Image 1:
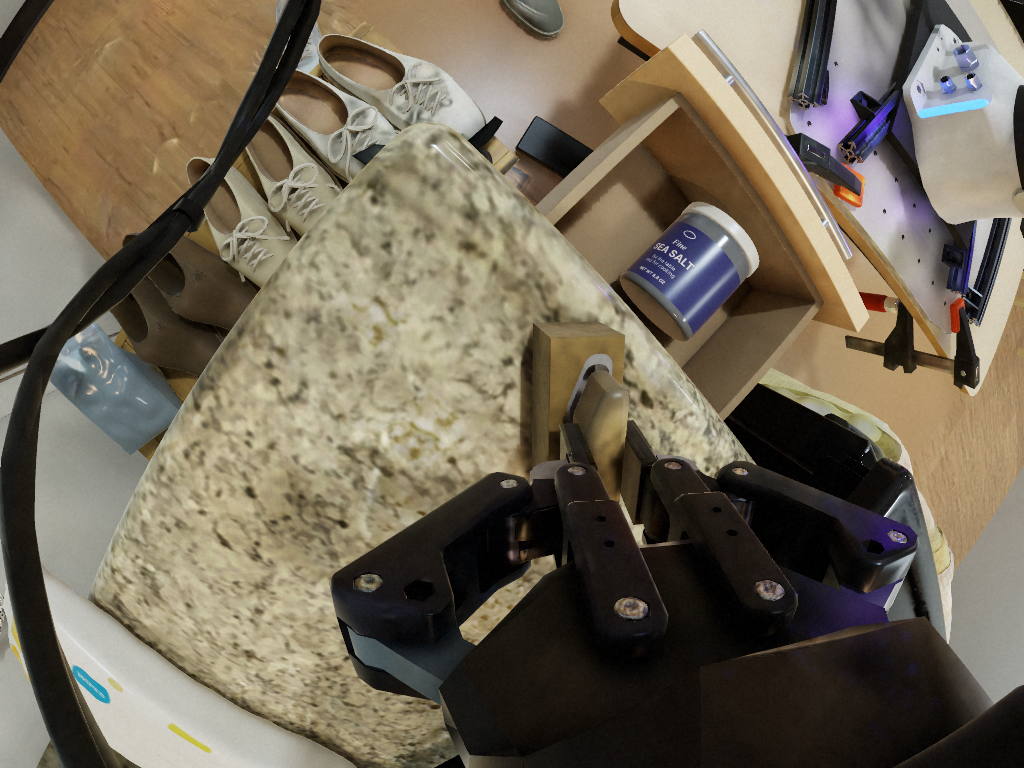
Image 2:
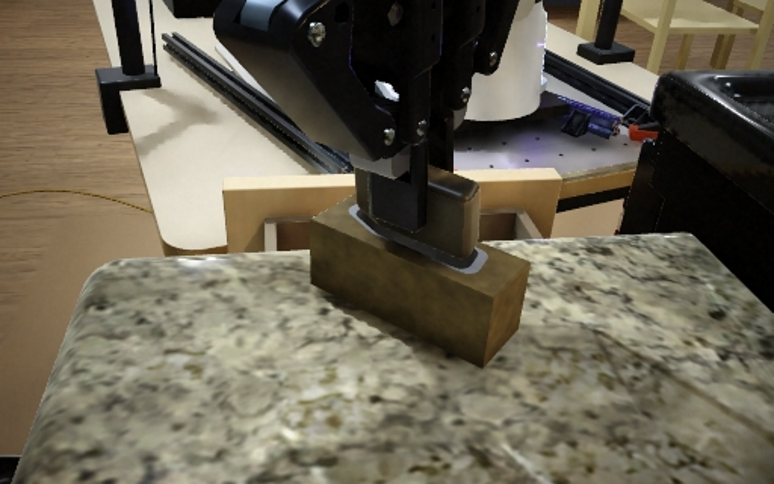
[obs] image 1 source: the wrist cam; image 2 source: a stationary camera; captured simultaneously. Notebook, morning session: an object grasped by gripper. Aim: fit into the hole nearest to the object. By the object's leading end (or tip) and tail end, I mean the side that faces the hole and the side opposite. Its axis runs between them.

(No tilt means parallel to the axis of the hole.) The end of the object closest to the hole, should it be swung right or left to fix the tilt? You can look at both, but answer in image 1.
It should be swung left.

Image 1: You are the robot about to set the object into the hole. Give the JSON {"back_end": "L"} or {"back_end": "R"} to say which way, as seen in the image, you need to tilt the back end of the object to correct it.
{"back_end": "R"}

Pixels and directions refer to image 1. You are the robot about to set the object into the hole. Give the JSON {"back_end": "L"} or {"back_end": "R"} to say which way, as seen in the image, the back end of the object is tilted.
{"back_end": "L"}
